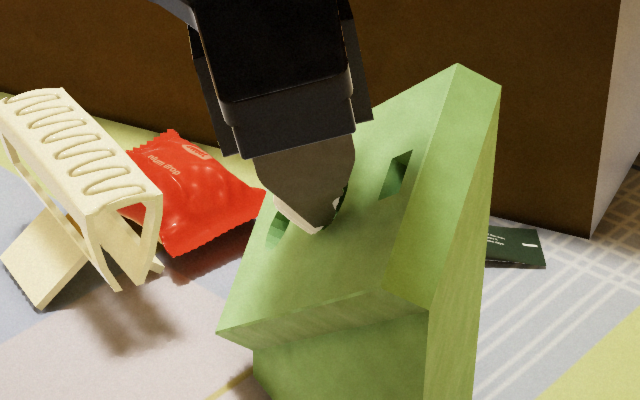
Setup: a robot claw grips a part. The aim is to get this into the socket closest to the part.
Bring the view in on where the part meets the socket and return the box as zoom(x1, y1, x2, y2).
zoom(240, 140, 390, 290)
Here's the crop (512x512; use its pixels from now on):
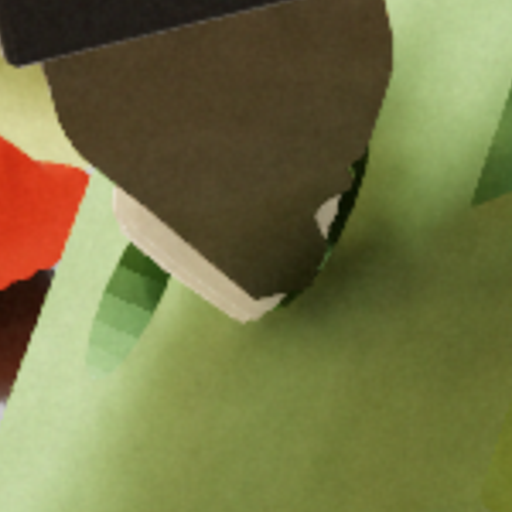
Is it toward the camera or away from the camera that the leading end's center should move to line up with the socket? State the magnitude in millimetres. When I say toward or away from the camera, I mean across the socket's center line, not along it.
0.2 mm toward
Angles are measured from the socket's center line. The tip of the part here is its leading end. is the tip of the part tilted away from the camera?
yes
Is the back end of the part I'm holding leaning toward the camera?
Yes.
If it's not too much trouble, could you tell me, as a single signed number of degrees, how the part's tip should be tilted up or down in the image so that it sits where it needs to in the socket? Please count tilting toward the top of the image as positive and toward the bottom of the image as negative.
+6°
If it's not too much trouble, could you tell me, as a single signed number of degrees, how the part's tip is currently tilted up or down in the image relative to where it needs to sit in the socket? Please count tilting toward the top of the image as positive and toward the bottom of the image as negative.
-6°
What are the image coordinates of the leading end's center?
(285, 239)
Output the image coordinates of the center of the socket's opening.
(314, 212)
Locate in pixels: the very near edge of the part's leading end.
(316, 254)
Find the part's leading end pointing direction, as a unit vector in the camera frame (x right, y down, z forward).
[0.80, 0.49, 0.35]
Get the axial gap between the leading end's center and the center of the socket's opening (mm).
1.2
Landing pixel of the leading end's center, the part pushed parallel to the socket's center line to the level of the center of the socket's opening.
(298, 245)
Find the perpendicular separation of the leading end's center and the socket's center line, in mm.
3.0
